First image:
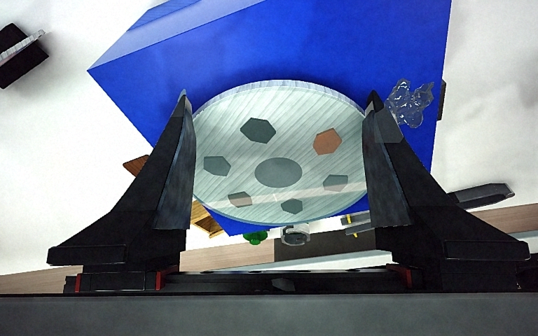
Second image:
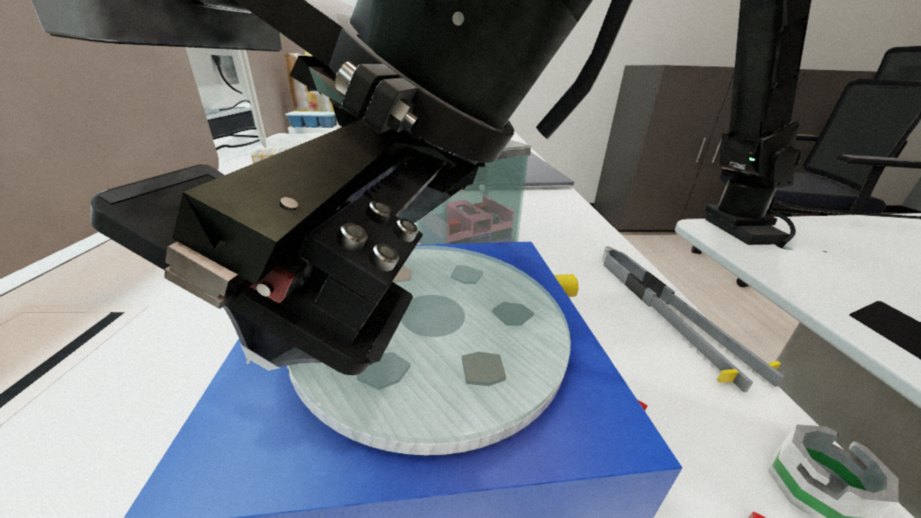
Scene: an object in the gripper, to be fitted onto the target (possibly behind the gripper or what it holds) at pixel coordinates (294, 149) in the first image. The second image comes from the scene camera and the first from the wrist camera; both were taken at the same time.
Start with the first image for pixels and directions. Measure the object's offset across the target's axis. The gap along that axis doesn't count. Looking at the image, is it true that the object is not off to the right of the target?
Yes

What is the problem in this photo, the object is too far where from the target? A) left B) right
A

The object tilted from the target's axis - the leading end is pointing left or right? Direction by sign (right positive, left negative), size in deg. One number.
+1

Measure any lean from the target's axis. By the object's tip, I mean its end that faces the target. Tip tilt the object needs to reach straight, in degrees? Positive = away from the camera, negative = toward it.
+3°

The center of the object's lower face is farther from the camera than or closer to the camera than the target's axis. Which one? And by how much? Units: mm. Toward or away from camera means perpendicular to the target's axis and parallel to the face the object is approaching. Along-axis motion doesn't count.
8.2 mm farther

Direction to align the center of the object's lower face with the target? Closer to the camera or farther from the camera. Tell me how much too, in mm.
8.2 mm closer
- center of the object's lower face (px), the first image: (278, 166)
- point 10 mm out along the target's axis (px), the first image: (295, 160)
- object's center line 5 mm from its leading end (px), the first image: (278, 172)
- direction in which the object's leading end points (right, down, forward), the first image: [0.00, -0.76, 0.66]
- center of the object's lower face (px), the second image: (432, 324)
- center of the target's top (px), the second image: (420, 318)
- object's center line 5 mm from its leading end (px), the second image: (432, 316)
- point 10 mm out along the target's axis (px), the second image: (419, 302)
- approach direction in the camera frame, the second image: [-0.03, 0.87, 0.49]
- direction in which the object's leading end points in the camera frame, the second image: [-0.08, 0.86, 0.50]
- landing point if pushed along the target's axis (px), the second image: (432, 334)
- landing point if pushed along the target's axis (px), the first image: (277, 159)

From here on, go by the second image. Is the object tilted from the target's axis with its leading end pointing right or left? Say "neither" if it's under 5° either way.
neither

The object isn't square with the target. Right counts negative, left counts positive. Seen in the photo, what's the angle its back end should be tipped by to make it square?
3°
